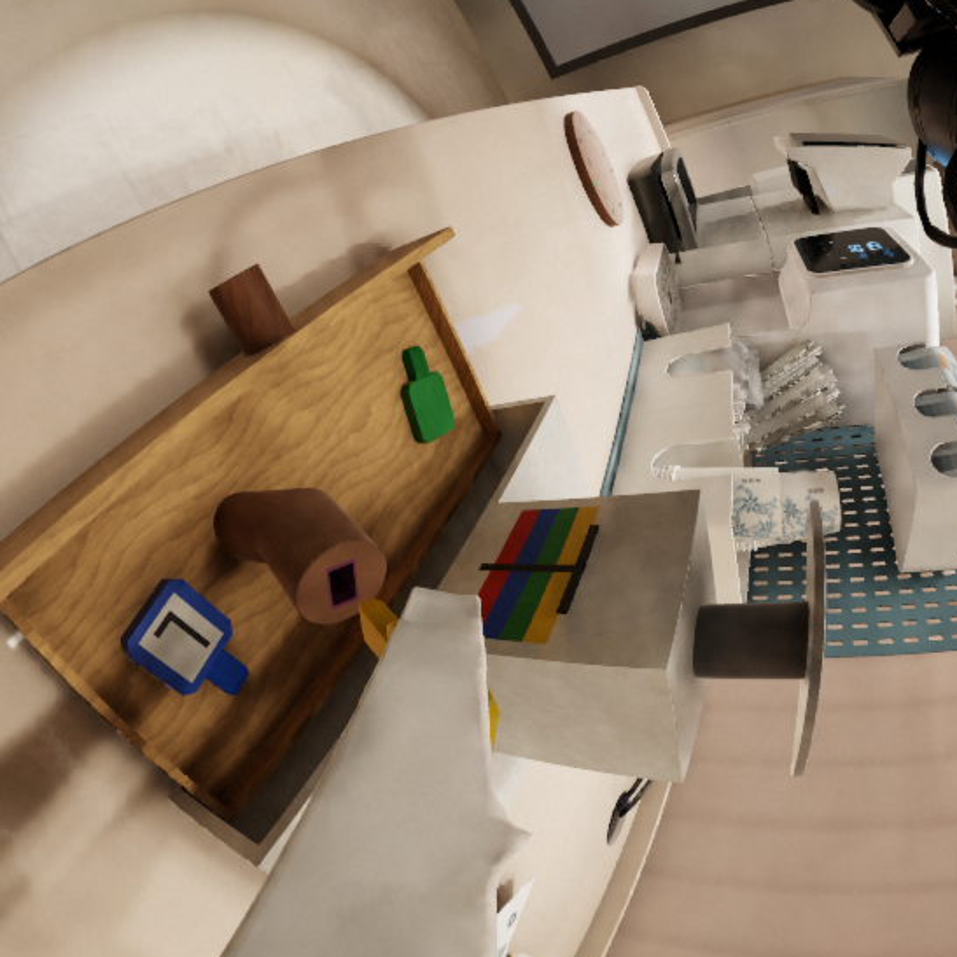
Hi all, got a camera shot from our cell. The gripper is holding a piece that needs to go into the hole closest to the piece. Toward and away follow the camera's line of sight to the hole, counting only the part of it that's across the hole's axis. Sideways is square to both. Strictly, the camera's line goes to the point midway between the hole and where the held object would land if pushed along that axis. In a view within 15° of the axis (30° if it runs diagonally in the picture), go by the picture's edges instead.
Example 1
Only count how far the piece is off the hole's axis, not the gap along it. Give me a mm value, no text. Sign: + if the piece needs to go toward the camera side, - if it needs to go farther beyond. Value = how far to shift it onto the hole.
-7
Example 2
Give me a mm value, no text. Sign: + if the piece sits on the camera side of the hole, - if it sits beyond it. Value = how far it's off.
7
